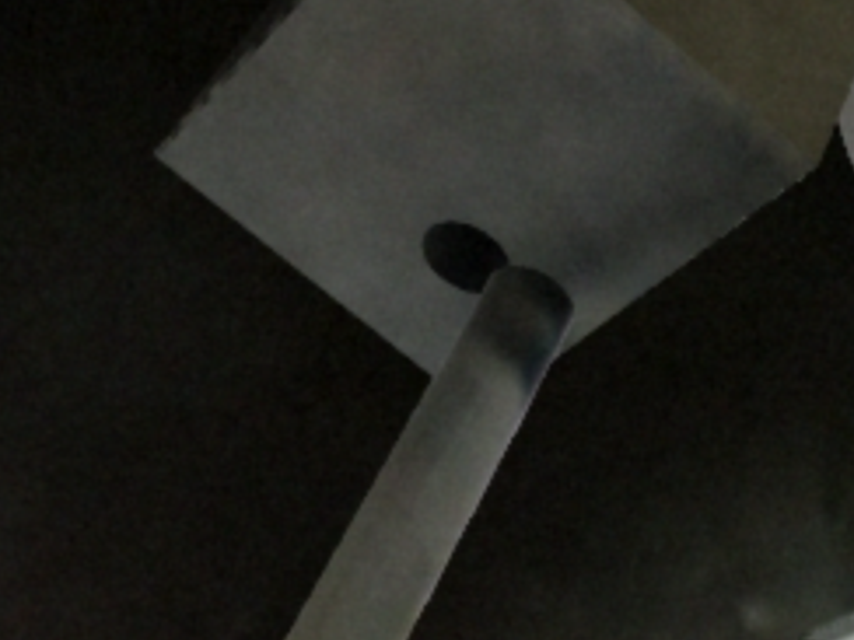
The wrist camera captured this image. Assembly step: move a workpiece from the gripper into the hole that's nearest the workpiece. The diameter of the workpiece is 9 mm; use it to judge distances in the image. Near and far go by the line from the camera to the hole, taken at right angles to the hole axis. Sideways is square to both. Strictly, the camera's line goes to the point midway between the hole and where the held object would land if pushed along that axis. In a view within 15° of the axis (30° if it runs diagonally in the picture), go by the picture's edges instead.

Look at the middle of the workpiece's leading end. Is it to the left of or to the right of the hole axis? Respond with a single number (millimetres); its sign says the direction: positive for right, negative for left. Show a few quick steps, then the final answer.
Leading end at (540, 282), hole at (466, 258)
Gap along the axis ≈ 2.3 mm
Pushed straight in, it lands at (548, 267)
Its miss has a component of 76.5 px right
Scale that way ≈ 9.97 px/mm
Offset = 76.5 / 9.97 = 7.7 mm
Final answer: 7.7
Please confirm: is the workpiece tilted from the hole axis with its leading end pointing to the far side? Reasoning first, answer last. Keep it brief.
Leading end at (540, 282)
30 mm back along its center line: (406, 529)
If it were straight, that would be at (418, 510)
The difference has a component of 25.1 px to the far side
At about 6.43 px/mm, that's 25.1 / 6.43 = 3.9 mm
Its rear end leans asin(3.9 / 30) = 7° that way, so its leading end points to the near side
Final answer: no
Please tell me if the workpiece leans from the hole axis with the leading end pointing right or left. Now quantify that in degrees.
0°
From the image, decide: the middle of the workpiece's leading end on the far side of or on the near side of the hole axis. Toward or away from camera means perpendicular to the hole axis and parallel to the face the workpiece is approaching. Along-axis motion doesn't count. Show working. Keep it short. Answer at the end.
Leading end at (540, 282), hole at (466, 258)
Gap along the axis ≈ 2.3 mm
Pushed straight in, it lands at (548, 267)
Its miss has a component of 32.0 px to the near side
Scale that way ≈ 6.56 px/mm
Offset = 32.0 / 6.56 = 4.9 mm
Final answer: near side
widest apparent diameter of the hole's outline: 97 px
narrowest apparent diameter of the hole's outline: 63 px
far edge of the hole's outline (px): (451, 285)
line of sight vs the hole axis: 50°
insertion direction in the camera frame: [0.34, -0.58, 0.74]
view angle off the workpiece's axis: 57°
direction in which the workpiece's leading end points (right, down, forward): [0.38, -0.66, 0.64]
